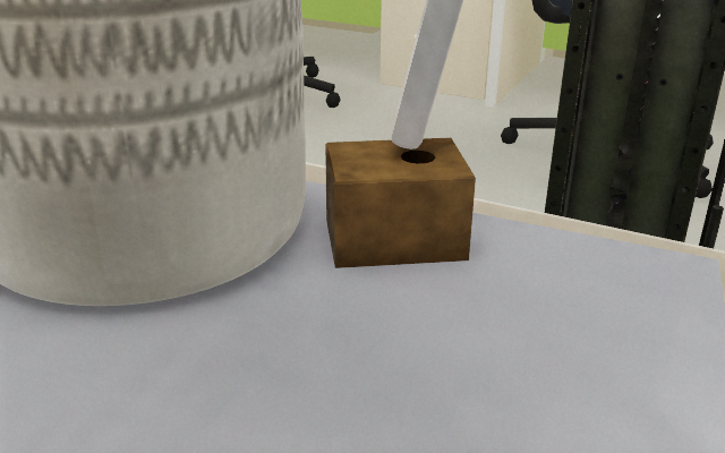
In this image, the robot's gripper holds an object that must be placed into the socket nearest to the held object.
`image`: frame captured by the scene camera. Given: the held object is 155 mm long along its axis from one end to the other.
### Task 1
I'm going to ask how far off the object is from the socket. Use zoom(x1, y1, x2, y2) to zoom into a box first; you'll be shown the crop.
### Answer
zoom(330, 50, 490, 210)
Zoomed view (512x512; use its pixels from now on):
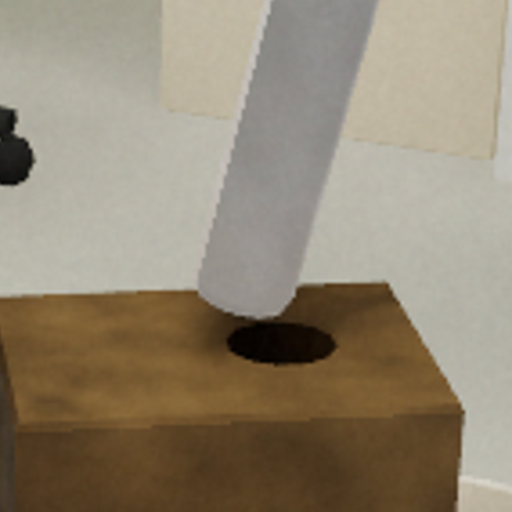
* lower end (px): [238, 300]
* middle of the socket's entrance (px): [281, 343]
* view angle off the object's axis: 66 degrees
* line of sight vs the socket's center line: 67 degrees
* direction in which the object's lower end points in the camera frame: [-0.22, 0.83, 0.51]
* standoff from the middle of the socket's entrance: 3.1 mm
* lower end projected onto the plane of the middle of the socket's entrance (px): [237, 338]
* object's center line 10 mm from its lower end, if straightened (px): [242, 175]
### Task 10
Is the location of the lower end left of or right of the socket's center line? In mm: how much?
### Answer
3.4 mm left
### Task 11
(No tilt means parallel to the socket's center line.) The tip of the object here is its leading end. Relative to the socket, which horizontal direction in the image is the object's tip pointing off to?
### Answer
Left
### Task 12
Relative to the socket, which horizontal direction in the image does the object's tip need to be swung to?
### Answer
Right
